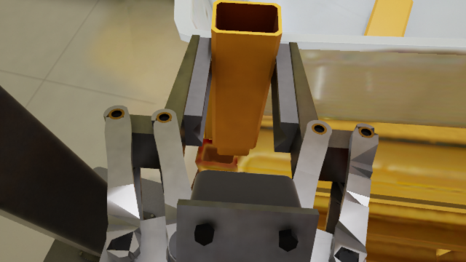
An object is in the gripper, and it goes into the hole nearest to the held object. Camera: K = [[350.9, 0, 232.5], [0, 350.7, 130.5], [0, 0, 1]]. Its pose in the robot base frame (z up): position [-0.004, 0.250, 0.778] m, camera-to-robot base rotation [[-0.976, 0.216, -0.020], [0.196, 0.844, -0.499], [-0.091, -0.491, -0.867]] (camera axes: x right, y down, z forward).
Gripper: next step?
Tilt the object's top 8 deg left and 2 deg away from the camera, pivoting on its leading end. Turn it 8 deg clockwise, as seen from its top. Shift the object 13.5 mm left. Then slide it straight in.

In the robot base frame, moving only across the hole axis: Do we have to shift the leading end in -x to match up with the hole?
No

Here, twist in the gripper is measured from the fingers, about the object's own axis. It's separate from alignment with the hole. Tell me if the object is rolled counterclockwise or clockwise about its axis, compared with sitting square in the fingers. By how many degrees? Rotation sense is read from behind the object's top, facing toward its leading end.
2 deg counterclockwise

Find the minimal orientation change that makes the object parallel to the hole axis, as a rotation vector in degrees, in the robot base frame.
[2, 8, 0]

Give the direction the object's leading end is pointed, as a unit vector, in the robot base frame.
[0.13, -0.04, -0.99]

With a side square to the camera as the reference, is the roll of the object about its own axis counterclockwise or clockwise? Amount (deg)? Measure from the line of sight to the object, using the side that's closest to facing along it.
4 deg counterclockwise
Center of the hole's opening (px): (218, 153)
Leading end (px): (233, 146)
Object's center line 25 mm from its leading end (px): (234, 132)
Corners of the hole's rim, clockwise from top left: (204, 142), (235, 145), (232, 164), (200, 160)
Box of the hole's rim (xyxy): [200, 142, 235, 164]
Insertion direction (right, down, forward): [0.09, 0.49, 0.87]
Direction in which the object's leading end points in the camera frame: [-0.05, 0.48, 0.87]
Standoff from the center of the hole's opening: 4.9 mm
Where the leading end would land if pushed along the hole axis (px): (233, 149)
